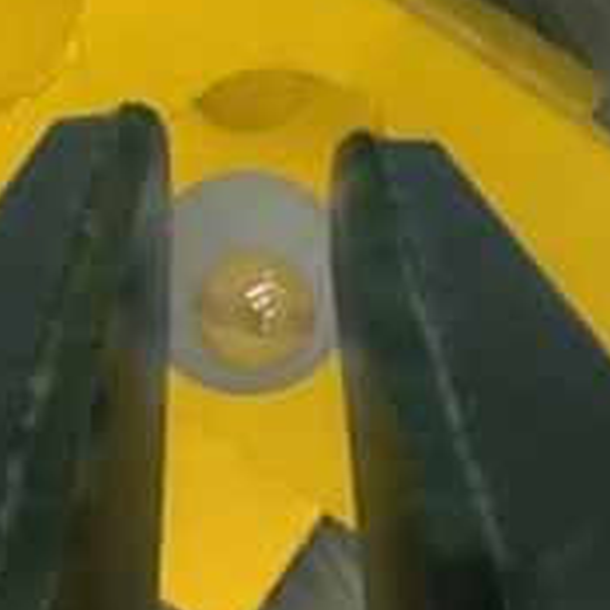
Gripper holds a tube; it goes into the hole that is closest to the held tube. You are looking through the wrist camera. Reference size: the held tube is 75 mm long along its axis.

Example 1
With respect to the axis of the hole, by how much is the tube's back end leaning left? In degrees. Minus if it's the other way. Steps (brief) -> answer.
Leading end at (255, 312)
50 mm back along its center line: (250, 295)
If it were straight, that would be at (284, 502)
The difference has a component of 32.7 px left
At about 15.94 px/mm, that's 32.7 / 15.94 = 2.1 mm
Its back end leans asin(2.1 / 50) = 2° that way, so its leading end points right
=> 2
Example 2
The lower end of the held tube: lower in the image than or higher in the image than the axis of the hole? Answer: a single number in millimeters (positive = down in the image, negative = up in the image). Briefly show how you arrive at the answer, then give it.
Leading end at (255, 312), hole at (278, 201)
Gap along the axis ≈ 2.2 mm
Pushed straight in, it lands at (255, 306)
Its miss has a component of 104.7 px down in the image
Scale that way ≈ 12.15 px/mm
Offset = 104.7 / 12.15 = 8.6 mm
=> 8.6
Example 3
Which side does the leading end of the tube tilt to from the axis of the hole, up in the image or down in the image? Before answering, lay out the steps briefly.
Leading end at (255, 312)
50 mm back along its center line: (250, 295)
If it were straight, that would be at (284, 502)
The difference has a component of 200.0 px up in the image
At about 15.86 px/mm, that's 200.0 / 15.86 = 12.6 mm
Its back end leans asin(12.6 / 50) = 15° that way, so its leading end points down in the image
=> down
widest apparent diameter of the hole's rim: 266 px
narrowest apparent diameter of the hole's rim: 262 px
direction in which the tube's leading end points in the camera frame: [0.01, 0.23, 0.97]
